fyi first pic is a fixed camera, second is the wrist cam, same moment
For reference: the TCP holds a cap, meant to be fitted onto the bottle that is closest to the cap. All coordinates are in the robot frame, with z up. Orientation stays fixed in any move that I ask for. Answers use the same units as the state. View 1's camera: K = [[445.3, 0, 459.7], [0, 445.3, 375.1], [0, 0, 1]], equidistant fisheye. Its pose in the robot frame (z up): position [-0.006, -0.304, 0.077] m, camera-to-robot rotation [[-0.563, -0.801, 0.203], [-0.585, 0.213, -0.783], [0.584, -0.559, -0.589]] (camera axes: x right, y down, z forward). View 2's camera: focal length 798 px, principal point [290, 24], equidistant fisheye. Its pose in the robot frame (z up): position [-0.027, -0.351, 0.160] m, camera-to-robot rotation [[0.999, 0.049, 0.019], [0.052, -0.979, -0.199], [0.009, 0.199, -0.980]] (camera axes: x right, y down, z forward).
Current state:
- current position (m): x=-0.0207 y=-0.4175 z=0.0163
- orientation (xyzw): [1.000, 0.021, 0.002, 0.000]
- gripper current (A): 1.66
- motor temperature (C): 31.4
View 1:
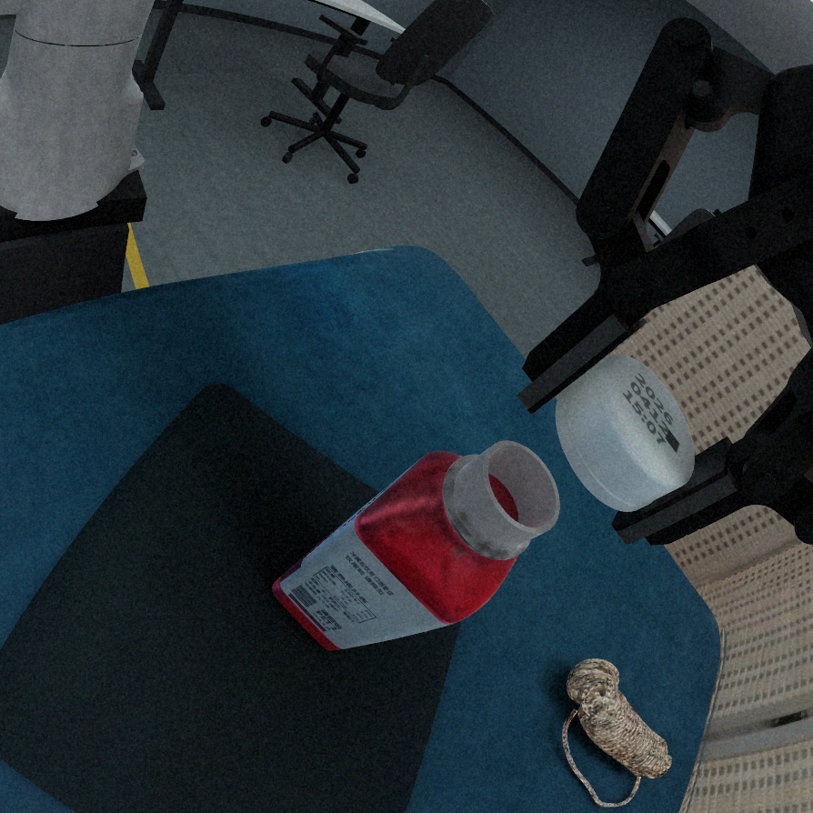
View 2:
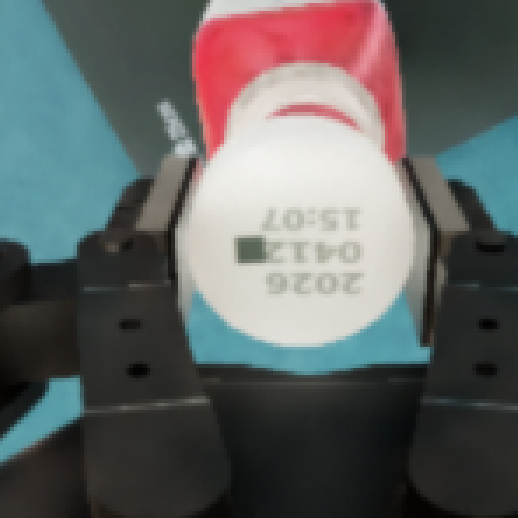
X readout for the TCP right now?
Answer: -0.0207

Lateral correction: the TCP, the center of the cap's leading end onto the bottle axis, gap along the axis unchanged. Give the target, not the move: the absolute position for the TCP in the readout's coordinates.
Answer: x=-0.0180 y=-0.4203 z=0.0163
